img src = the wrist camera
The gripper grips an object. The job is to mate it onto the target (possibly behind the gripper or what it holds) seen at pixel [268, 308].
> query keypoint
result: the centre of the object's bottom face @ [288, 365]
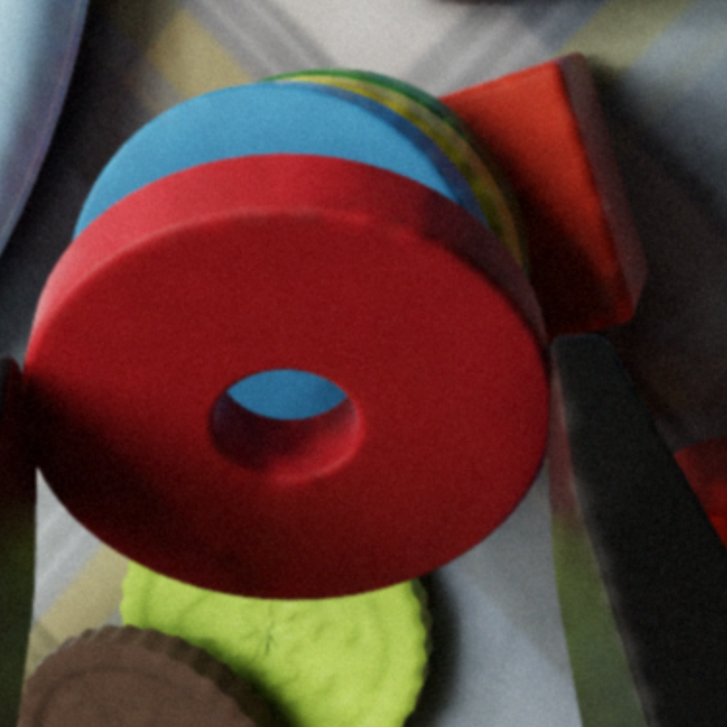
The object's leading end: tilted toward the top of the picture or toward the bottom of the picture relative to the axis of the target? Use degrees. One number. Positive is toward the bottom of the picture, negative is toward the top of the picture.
-27
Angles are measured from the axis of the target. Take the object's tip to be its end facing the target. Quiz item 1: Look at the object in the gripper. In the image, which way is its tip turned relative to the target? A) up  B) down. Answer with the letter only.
A
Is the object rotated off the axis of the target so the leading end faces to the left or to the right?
Left
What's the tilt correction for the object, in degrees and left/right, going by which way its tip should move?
14° right
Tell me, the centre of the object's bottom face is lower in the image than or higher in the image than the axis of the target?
Lower
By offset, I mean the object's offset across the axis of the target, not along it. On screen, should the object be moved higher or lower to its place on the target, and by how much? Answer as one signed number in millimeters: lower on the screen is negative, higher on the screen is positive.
+0.8 mm
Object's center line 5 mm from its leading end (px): [286, 404]
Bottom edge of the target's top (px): [268, 520]
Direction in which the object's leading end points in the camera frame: [0.04, -0.63, 0.78]
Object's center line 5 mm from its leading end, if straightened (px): [271, 379]
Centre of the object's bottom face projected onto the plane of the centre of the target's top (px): [341, 320]
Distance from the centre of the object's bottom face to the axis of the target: 7.5 mm
